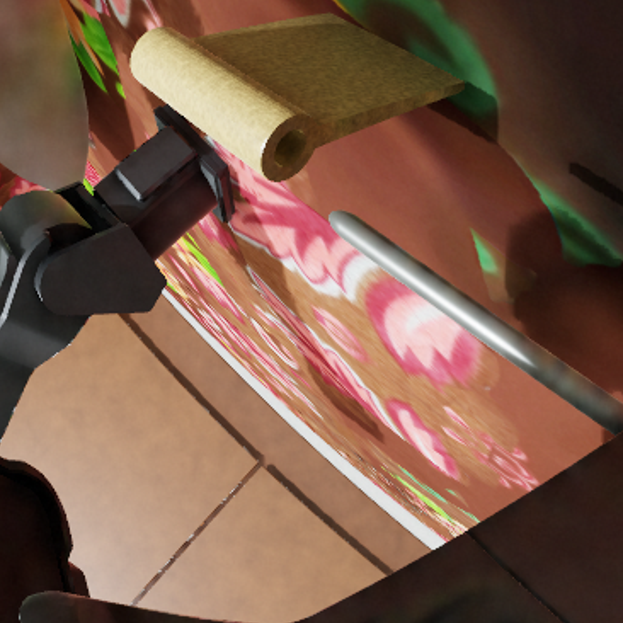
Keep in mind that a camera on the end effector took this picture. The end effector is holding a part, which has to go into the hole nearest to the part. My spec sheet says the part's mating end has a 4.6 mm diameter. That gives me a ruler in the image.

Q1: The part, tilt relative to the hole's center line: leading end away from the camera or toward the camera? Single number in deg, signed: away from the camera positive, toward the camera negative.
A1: 0
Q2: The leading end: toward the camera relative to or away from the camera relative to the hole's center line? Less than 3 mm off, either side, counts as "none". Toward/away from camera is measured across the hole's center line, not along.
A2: Toward
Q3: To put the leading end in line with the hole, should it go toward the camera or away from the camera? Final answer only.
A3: Away
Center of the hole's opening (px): (290, 148)
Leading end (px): (331, 214)
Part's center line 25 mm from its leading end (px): (442, 294)
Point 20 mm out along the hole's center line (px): (361, 197)
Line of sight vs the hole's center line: 52°
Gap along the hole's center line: 21 mm
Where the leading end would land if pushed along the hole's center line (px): (256, 159)
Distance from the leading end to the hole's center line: 9 mm
